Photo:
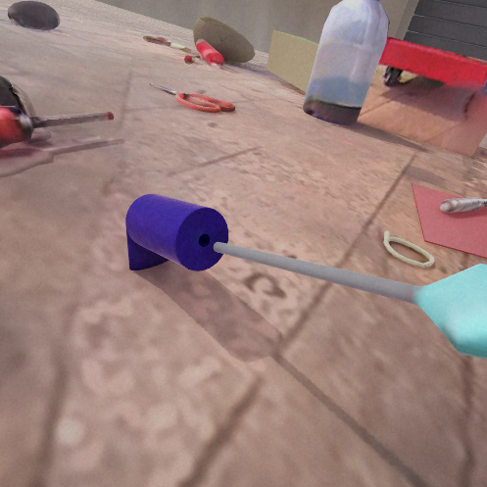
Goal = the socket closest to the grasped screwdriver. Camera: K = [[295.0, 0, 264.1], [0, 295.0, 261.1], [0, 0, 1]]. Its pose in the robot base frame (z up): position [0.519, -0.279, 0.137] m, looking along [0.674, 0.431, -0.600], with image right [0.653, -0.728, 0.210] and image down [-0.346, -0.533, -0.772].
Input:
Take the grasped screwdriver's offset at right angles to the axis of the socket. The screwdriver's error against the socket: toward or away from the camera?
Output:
Away
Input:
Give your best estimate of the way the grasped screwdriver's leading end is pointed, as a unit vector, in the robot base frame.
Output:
[0.08, 0.90, -0.43]
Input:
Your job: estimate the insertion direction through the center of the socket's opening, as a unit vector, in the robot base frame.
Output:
[0.03, 0.95, -0.32]
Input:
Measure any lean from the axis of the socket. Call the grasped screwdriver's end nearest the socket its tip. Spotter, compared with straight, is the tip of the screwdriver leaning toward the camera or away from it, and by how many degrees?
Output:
Away from the camera, 6.2°
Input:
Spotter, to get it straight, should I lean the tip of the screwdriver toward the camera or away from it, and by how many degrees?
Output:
Toward the camera, 6.2°
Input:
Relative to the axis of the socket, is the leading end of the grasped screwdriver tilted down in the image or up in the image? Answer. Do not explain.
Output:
Down
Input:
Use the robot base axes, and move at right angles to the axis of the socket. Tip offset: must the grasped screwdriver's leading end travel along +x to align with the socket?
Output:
No
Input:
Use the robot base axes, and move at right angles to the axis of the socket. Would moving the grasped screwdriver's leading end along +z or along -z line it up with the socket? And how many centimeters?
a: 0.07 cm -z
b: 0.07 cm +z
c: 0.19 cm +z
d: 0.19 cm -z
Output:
c
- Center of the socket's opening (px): (204, 240)
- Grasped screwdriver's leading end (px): (217, 246)
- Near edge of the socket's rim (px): (199, 238)
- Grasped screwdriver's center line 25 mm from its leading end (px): (250, 254)
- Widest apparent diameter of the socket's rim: 13 px
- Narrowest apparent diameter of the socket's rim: 11 px
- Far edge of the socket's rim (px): (209, 242)
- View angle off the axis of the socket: 39.7°
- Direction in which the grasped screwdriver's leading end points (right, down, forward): [-0.70, -0.18, 0.70]
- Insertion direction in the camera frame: [-0.74, -0.27, 0.62]
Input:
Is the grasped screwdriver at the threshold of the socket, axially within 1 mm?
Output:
No
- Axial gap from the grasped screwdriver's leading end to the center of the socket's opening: 0.81 cm
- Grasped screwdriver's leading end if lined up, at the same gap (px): (214, 244)
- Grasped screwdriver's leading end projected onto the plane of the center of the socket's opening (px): (207, 243)
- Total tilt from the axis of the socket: 7.5°
